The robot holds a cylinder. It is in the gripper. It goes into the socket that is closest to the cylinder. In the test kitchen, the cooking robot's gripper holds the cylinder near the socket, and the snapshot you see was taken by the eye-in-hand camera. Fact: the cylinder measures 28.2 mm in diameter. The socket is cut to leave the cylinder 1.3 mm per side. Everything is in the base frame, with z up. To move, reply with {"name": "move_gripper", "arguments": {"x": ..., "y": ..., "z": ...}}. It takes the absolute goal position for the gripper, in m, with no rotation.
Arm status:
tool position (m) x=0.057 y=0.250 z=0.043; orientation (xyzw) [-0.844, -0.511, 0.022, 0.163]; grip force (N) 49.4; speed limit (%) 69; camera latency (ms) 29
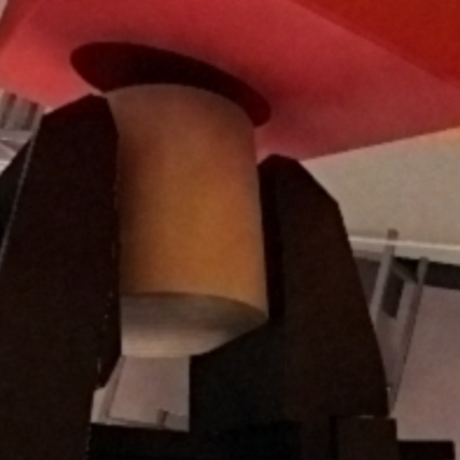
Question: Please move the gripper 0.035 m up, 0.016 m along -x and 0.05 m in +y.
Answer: {"name": "move_gripper", "arguments": {"x": 0.041, "y": 0.300, "z": 0.078}}

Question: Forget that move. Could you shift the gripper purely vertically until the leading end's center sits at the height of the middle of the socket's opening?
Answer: {"name": "move_gripper", "arguments": {"x": 0.057, "y": 0.250, "z": 0.036}}
